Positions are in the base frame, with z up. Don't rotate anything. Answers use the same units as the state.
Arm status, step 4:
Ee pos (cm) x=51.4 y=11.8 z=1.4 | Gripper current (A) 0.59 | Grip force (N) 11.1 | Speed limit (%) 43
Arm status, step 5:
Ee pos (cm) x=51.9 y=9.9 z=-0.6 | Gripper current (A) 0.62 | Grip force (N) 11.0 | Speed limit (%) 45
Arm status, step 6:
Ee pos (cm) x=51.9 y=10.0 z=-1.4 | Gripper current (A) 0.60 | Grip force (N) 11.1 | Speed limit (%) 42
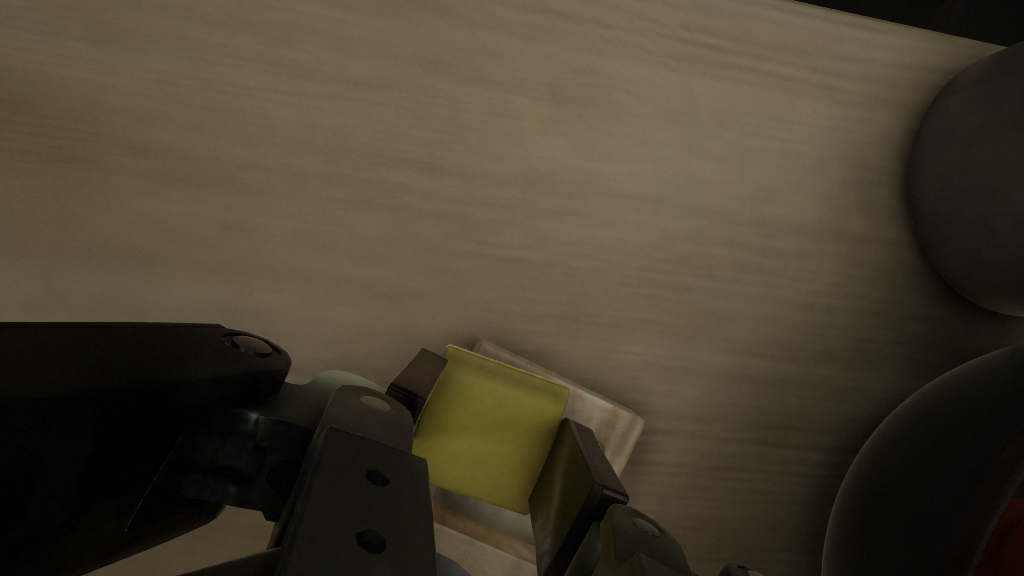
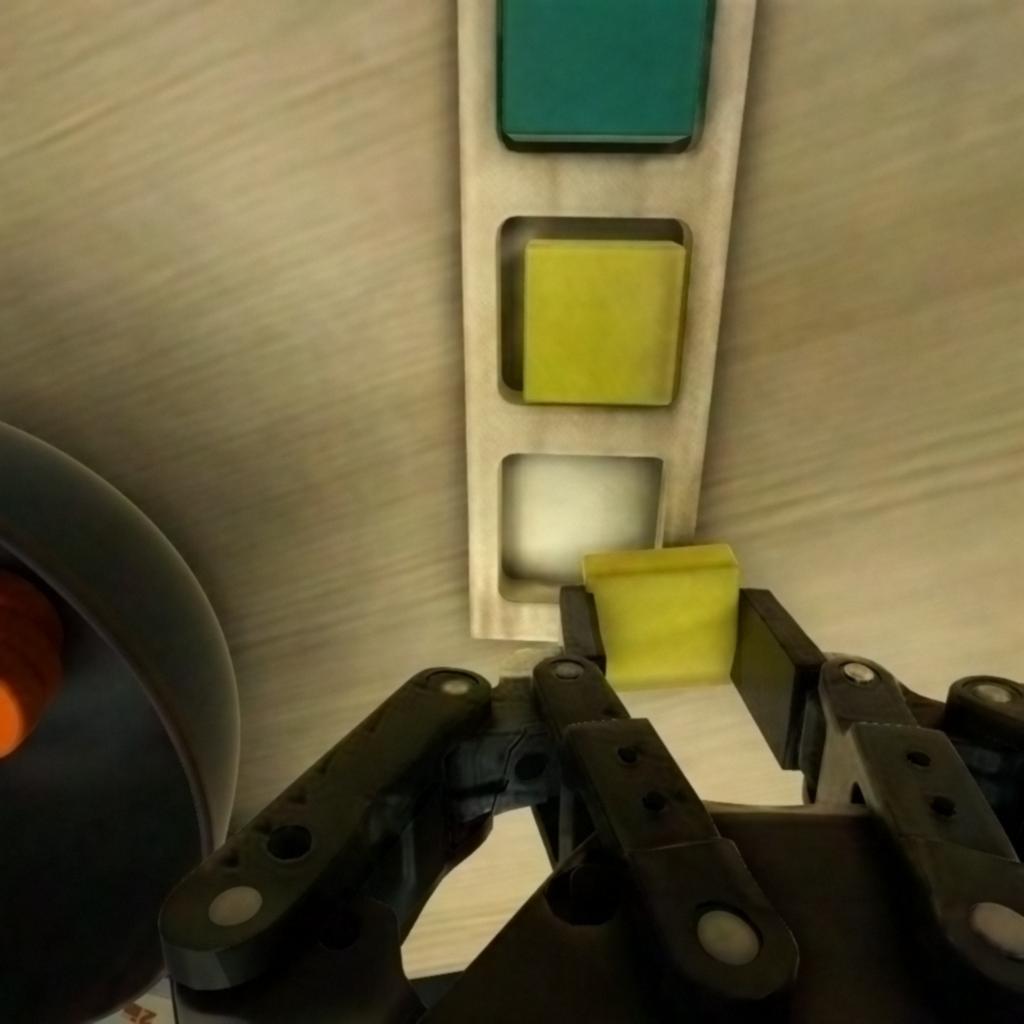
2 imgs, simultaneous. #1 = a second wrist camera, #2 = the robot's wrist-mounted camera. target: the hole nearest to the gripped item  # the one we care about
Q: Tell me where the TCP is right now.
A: x=51.9 y=10.0 z=-1.4
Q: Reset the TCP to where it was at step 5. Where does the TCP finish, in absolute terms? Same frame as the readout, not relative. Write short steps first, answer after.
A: Now at x=51.9 y=10.0 z=-1.4
Move by x=0.0 y=-0.1 z=0.8
x: 51.9 + 0.0 = 51.9
y: 10.0 - 0.1 = 9.9
z: -1.4 + 0.8 = -0.6
=> x=51.9 y=9.9 z=-0.6
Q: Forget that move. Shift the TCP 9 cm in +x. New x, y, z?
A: x=60.9 y=10.0 z=-1.4
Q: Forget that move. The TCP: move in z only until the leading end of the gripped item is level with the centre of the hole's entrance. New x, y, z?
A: x=51.9 y=10.0 z=-2.4
